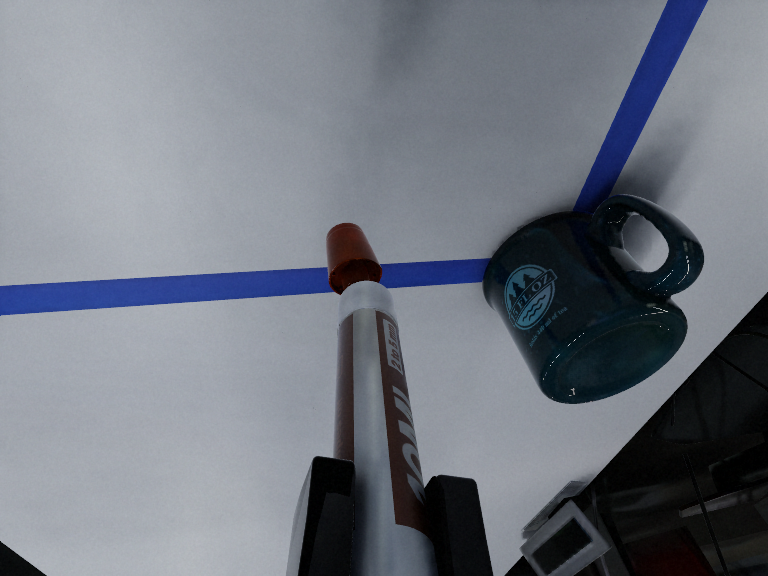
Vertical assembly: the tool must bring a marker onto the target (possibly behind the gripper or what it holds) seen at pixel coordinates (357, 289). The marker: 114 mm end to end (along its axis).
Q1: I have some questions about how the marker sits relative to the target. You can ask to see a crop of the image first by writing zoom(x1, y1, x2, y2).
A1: zoom(280, 210, 440, 370)
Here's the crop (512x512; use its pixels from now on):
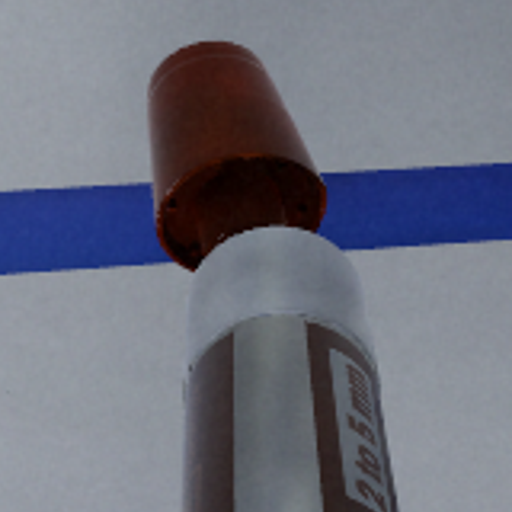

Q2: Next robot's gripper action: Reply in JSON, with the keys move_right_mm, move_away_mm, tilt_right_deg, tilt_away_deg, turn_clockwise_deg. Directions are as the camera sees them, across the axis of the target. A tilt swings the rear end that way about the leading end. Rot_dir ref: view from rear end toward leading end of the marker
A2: {"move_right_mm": -1.4, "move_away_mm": 1.7, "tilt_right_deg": 6, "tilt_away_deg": 17, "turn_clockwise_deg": 0}
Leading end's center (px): [276, 304]
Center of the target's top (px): [249, 253]
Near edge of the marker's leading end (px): [259, 226]
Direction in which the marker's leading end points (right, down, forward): [-0.07, -0.47, 0.88]
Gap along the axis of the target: 9.6 mm
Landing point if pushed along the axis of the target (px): [259, 238]
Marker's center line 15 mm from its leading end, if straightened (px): [305, 419]
